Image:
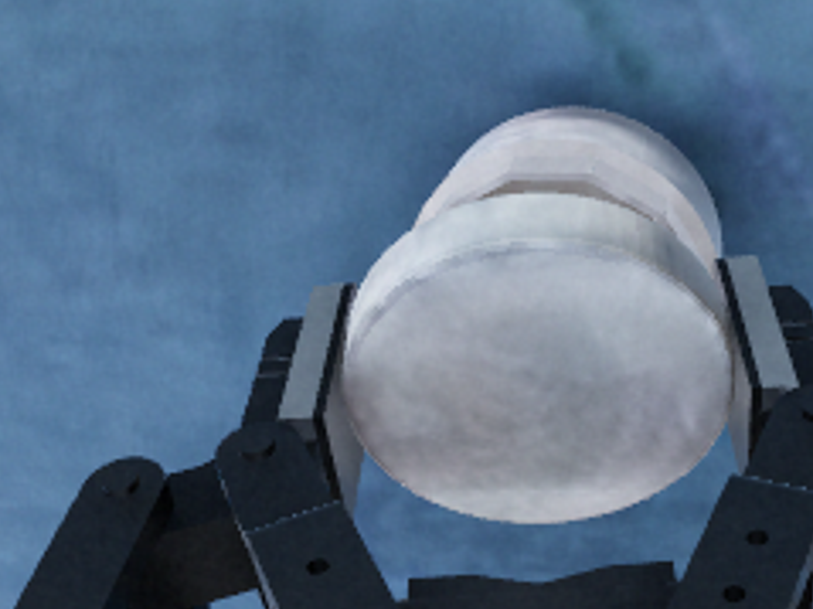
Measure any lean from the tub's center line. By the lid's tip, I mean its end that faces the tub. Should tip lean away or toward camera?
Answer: away
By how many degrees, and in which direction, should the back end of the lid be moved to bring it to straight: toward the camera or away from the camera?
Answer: 15°, toward the camera
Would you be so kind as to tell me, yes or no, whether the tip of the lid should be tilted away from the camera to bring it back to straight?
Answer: Yes
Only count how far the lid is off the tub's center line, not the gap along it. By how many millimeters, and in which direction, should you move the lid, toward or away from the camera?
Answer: 2.2 mm away from the camera
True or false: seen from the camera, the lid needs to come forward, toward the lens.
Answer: False
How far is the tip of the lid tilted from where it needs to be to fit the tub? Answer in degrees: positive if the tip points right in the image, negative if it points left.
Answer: -13°
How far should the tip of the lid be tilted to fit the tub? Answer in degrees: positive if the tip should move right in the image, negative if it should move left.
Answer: +13°
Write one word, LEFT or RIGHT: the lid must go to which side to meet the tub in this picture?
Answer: RIGHT
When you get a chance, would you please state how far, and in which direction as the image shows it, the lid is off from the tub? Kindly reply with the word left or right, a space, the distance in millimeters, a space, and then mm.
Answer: left 1.0 mm
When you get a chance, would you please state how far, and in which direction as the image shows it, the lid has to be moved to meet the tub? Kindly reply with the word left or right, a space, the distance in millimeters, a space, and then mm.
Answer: right 1.0 mm
